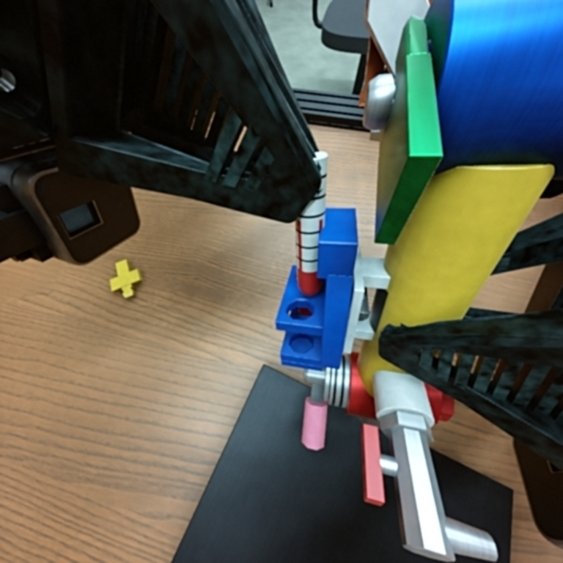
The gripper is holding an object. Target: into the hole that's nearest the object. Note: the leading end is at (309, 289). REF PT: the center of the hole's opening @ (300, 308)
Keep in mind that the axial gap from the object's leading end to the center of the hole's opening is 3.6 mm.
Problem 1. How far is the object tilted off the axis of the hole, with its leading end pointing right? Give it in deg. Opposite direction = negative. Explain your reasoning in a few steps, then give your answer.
Leading end at (309, 289)
30 mm back along its center line: (309, 215)
If it were straight, that would be at (310, 215)
The difference has a component of 0.9 px left
At about 3.36 px/mm, that's 0.9 / 3.36 = 0.3 mm
Its tail end leans asin(0.3 / 30) = 1° that way, so its leading end points right
Answer: 1
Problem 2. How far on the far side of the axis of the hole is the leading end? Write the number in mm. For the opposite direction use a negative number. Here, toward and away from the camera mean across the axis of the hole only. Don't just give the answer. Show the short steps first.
Leading end at (309, 289), hole at (300, 308)
Gap along the axis ≈ 3.6 mm
Pushed straight in, it lands at (309, 296)
Its miss has a component of 12.4 px away from the camera
Scale that way ≈ 1.84 px/mm
Offset = 12.4 / 1.84 = 6.7 mm
Answer: 6.7
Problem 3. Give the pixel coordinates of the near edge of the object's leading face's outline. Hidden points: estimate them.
(309, 296)
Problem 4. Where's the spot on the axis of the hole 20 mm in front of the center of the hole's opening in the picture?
(299, 265)
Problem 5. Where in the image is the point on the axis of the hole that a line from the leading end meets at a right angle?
(299, 302)
